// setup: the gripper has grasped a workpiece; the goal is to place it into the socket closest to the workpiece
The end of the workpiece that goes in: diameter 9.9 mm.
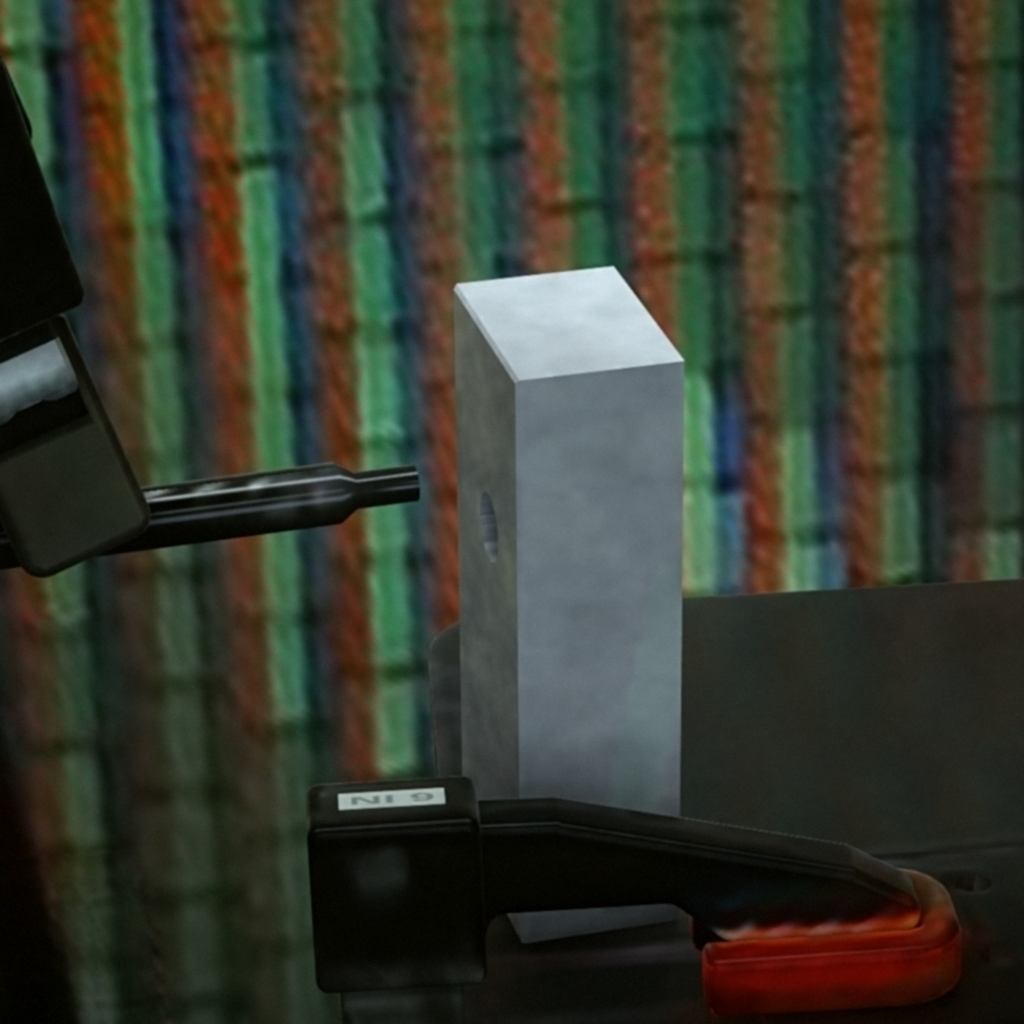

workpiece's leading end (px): (415,482)
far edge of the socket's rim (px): (481,527)
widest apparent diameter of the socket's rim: 72 px
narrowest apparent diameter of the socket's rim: 16 px
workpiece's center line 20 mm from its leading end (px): (293,498)
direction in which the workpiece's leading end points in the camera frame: [0.96, -0.13, 0.23]
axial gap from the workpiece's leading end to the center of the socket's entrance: 10.9 mm
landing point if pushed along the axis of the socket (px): (481,474)
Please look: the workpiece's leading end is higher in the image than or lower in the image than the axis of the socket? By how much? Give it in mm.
8.5 mm higher
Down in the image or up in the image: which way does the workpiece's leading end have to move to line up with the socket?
down
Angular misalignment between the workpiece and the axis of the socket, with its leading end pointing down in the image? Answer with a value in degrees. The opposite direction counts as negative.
0
